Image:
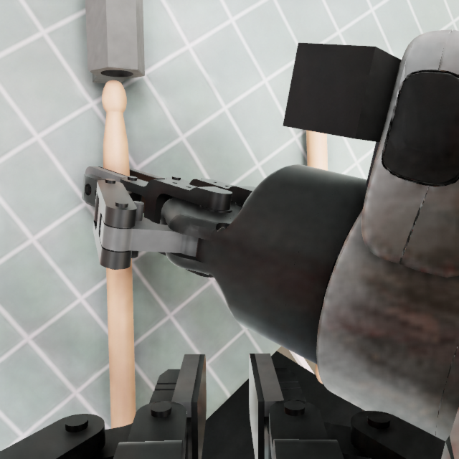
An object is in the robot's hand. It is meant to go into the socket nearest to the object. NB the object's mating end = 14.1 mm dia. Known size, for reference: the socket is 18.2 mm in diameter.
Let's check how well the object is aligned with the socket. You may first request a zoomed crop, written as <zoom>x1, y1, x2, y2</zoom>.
<zoom>70, 50, 200, 180</zoom>
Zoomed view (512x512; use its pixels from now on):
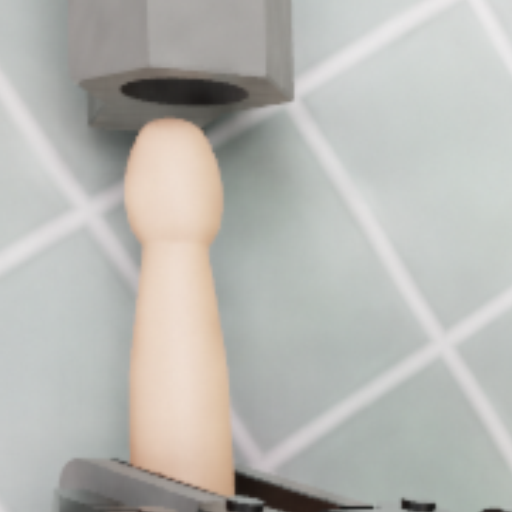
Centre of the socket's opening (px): [185, 92]
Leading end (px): [171, 119]
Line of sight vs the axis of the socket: 78°
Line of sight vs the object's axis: 79°
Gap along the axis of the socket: 3.5 mm
